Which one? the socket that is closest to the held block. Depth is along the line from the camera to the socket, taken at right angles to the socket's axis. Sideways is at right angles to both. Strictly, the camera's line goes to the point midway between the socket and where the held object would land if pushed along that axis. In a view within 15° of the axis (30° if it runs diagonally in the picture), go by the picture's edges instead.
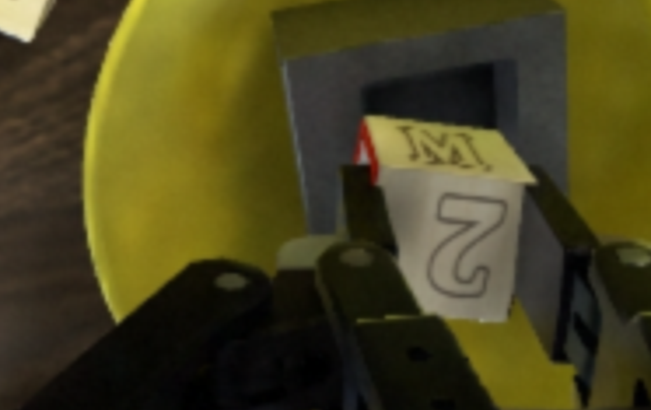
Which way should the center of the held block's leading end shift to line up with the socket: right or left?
Right
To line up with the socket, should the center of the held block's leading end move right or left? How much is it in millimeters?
Right, 10 mm
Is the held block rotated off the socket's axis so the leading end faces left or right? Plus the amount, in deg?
Right, 0.2°
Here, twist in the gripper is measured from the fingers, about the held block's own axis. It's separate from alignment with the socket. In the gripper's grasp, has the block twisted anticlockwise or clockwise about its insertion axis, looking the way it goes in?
Clockwise
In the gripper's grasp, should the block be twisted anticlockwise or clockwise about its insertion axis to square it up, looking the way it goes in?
Anticlockwise
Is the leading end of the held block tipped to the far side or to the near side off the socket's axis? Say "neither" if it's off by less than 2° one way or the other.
Far side
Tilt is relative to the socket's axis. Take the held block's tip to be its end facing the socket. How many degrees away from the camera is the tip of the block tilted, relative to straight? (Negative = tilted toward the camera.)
8.3°
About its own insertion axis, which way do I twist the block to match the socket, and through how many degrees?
Counterclockwise, through 16.5 degrees.
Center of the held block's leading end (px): (420, 185)
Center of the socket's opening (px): (443, 139)
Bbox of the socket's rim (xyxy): [358, 56, 522, 216]
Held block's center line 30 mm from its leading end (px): (446, 243)
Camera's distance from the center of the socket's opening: 20.3 cm
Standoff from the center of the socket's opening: 15 mm
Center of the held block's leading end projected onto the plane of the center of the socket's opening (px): (405, 155)
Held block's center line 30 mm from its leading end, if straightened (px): (456, 260)
